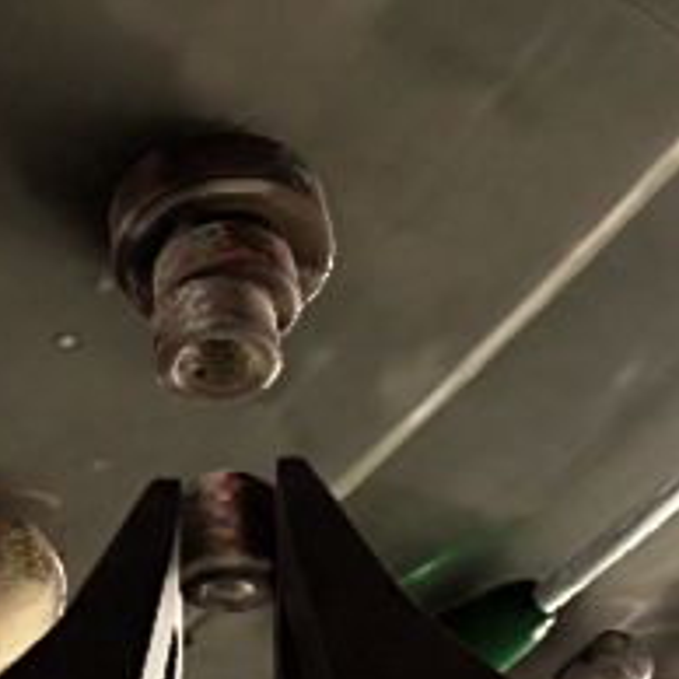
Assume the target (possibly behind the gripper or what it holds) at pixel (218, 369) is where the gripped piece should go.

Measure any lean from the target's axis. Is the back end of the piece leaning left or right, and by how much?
Left, 5°

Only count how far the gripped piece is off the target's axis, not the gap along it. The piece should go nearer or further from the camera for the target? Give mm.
Further, 1.9 mm.

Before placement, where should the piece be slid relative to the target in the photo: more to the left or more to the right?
It should be slid more to the right.

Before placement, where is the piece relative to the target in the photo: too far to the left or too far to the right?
It's too far to the left.
